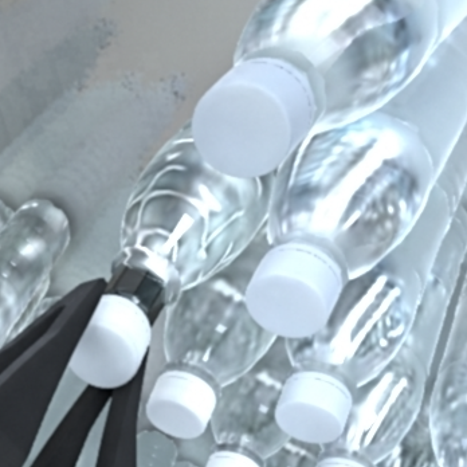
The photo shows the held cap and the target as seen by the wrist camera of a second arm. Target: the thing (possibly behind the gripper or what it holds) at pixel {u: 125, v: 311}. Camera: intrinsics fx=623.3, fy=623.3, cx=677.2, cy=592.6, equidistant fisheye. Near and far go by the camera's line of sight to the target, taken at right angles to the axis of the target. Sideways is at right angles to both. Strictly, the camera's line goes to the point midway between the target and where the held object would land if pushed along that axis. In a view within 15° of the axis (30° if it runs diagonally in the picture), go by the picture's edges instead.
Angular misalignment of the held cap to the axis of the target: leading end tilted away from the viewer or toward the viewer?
Away
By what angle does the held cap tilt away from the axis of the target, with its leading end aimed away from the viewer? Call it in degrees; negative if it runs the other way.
+12
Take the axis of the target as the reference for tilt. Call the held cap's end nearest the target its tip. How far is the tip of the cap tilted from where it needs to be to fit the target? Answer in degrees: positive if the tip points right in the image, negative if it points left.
-2°
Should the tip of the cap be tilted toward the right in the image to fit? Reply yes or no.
yes
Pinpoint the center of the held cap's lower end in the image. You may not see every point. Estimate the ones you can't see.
(114, 328)
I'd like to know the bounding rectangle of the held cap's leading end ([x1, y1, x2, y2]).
[79, 294, 151, 359]
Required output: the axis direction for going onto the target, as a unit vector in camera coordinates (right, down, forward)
[-0.01, -0.93, 0.36]
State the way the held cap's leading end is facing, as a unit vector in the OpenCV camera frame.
[-0.21, -0.89, 0.41]
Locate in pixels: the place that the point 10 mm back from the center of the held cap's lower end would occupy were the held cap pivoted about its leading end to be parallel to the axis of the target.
(101, 351)
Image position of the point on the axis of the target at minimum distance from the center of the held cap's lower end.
(116, 326)
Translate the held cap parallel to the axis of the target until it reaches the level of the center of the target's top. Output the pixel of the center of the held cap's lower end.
(123, 313)
